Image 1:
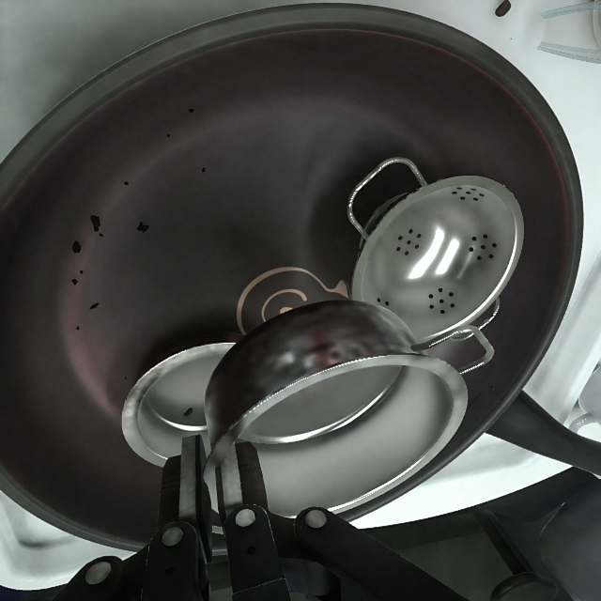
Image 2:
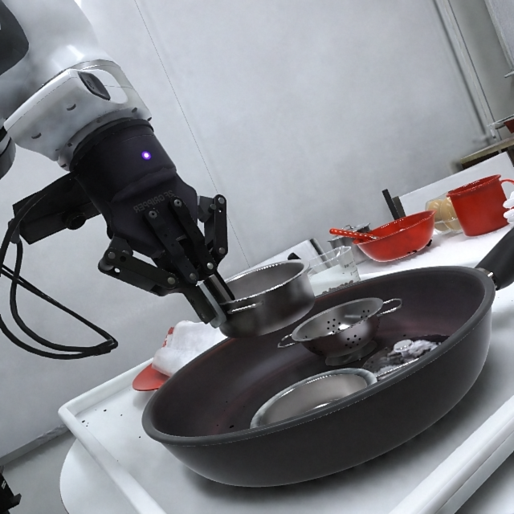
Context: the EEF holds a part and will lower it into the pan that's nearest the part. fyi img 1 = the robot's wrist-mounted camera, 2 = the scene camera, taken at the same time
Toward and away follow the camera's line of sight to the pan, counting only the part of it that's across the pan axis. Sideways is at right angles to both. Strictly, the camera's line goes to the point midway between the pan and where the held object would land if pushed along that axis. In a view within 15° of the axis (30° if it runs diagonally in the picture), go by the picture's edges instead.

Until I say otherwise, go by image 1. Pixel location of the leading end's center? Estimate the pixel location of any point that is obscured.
(310, 377)
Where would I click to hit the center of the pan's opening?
(318, 372)
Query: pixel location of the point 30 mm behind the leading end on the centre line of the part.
(336, 438)
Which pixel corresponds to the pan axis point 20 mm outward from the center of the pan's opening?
(332, 400)
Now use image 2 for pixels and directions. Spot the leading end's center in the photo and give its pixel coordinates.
(269, 317)
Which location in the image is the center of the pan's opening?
(307, 336)
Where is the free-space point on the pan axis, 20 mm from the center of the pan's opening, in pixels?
(299, 315)
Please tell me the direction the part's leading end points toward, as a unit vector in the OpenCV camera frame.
[0.33, 0.93, 0.18]
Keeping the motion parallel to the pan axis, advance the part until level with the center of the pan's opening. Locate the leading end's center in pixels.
(280, 344)
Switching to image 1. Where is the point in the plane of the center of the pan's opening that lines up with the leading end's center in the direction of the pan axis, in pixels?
(292, 339)
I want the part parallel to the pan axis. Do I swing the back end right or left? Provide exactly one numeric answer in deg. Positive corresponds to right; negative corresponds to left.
2.6
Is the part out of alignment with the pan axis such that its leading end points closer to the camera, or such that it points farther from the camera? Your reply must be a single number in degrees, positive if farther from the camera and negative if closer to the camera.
-6.3
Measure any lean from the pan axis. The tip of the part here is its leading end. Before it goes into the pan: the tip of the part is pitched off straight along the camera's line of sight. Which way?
Toward the lens
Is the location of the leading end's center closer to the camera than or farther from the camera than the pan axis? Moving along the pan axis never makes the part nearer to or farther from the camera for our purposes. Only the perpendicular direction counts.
closer
